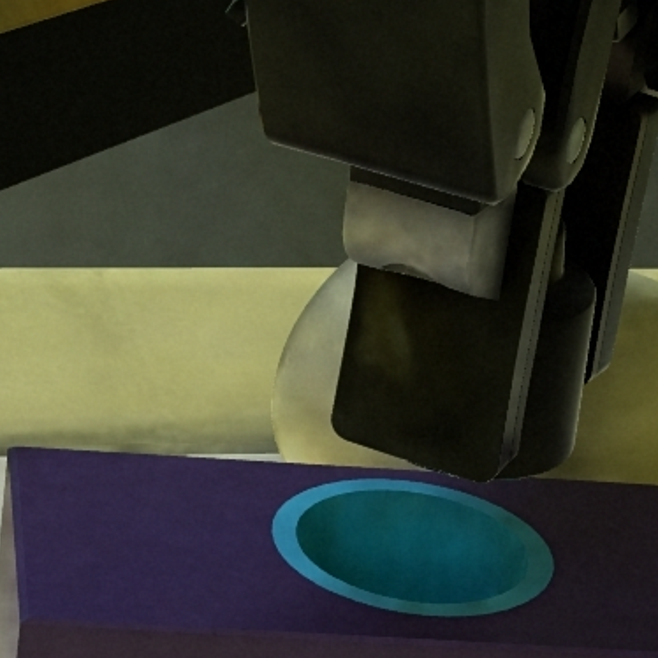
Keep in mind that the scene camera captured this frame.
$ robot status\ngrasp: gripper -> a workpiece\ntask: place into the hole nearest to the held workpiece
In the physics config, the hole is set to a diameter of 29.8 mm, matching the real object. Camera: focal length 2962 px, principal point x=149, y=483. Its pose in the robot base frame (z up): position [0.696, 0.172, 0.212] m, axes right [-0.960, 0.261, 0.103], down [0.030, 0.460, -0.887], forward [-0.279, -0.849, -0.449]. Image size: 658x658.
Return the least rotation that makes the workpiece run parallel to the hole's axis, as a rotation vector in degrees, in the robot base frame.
[1, 0, 0]
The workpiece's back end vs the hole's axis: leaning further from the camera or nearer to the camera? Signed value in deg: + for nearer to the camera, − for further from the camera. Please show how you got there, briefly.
Bottom at x=465, y=430
50 mm back along its center line: x=531, y=44
If it were straight, that would be at x=531, y=41
The difference has a component of 2.7 px nearer to the camera
At about 2.63 px/mm, that's 2.7 / 2.63 = 1.0 mm
Its back end leans asin(1.0 / 50) = 1° that way, so its bottom points further from the camera
Answer: 1
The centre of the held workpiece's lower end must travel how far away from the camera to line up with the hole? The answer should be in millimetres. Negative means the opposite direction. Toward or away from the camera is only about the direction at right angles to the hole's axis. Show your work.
Bottom at x=465, y=430, hole at x=412, y=544
Gap along the axis ≈ 17.3 mm
Pushed straight in, it lands at x=444, y=554
Its miss has a component of 4.0 px nearer to the camera
Scale that way ≈ 3.65 px/mm
Offset = 4.0 / 3.65 = 1.1 mm
Answer: 1.1
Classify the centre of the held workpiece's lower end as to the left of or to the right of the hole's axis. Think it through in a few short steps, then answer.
Bottom at x=465, y=430, hole at x=412, y=544
Gap along the axis ≈ 17.3 mm
Pushed straight in, it lands at x=444, y=554
Its miss has a component of 32.9 px to the right
Scale that way ≈ 8.01 px/mm
Offset = 32.9 / 8.01 = 4.1 mm
Answer: right
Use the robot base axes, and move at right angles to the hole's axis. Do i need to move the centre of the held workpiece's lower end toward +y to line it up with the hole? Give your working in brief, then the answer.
Move to the right ≈ -4.1 mm, along [-0.91, 0.41, 0.00]
Move further from the camera ≈ 1.1 mm, along [-0.41, -0.91, 0.00]
y: -4.1 × 0.41 + 1.1 × -0.91 = -2.7 mm
Answer: no
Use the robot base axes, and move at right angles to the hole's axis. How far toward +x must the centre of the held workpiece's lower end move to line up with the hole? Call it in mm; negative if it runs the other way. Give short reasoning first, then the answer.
Move to the right ≈ -4.1 mm, along [-0.91, 0.41, 0.00]
Move further from the camera ≈ 1.1 mm, along [-0.41, -0.91, 0.00]
x: -4.1 × -0.91 + 1.1 × -0.41 = 3.3 mm
Answer: 3.3
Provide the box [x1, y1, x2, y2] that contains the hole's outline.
[296, 489, 529, 603]
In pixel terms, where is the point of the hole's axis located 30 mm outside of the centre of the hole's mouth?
x=448, y=327
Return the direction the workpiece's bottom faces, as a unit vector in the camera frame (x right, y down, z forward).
[-0.10, 0.88, 0.47]
